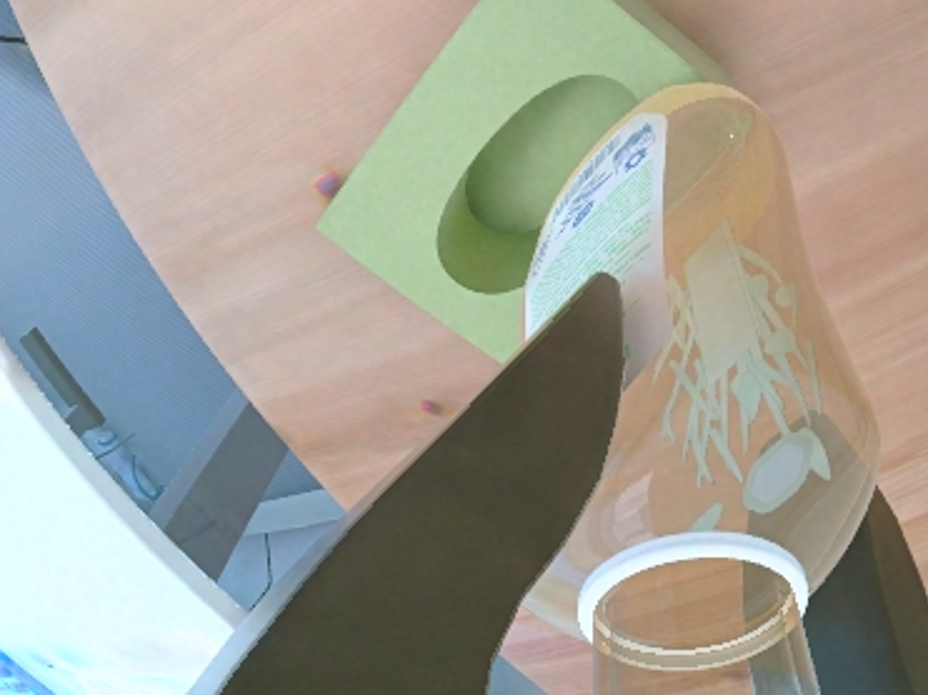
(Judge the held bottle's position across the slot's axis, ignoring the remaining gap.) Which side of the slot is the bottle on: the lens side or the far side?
the lens side
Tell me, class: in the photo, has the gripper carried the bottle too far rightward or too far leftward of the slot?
It has carried it too far rightward.
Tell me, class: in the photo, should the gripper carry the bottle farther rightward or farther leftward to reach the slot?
It should carry it farther leftward.
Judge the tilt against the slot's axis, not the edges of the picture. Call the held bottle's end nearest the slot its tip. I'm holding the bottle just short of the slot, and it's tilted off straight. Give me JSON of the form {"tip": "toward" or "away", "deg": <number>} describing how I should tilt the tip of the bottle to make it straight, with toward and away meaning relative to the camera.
{"tip": "toward", "deg": 2.9}
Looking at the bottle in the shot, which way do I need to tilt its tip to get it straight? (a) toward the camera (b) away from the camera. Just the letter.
a
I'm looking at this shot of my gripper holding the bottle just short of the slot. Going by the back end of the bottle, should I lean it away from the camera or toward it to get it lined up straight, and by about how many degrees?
Away from the camera, 2.9°
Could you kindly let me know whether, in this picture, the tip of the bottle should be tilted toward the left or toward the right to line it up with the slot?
The tip should be tilted toward the right.
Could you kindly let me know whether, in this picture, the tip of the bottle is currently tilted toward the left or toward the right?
The tip is tilted toward the left.
